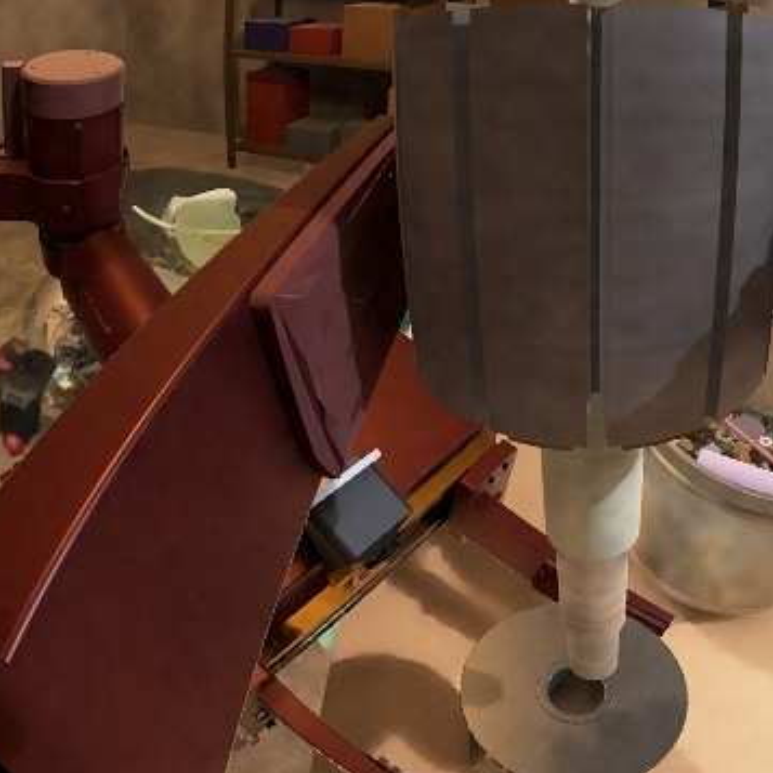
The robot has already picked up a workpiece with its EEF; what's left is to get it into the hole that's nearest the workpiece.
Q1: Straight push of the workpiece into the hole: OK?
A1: Not yet. Swing the workpiece's top 9° right and 5° towards the camera, pivoting on its bottom. Shift the workpiece 2 mm left and 2 mm away from the camera. Then push it straight in.
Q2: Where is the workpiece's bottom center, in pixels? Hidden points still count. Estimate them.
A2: [593, 663]
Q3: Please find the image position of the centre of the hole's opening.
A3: [576, 690]
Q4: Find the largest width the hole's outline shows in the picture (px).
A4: 57
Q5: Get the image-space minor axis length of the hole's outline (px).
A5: 47
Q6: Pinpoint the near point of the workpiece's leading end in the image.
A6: [587, 681]
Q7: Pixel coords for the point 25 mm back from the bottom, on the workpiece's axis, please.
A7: [592, 598]
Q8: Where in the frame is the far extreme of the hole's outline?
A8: [583, 668]
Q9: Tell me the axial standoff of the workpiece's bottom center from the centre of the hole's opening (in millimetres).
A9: 24
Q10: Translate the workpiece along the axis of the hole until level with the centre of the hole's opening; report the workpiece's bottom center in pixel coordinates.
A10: [581, 698]
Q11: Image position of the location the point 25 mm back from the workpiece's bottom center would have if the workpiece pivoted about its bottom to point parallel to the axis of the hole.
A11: [610, 613]
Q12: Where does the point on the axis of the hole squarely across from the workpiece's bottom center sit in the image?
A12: [587, 655]
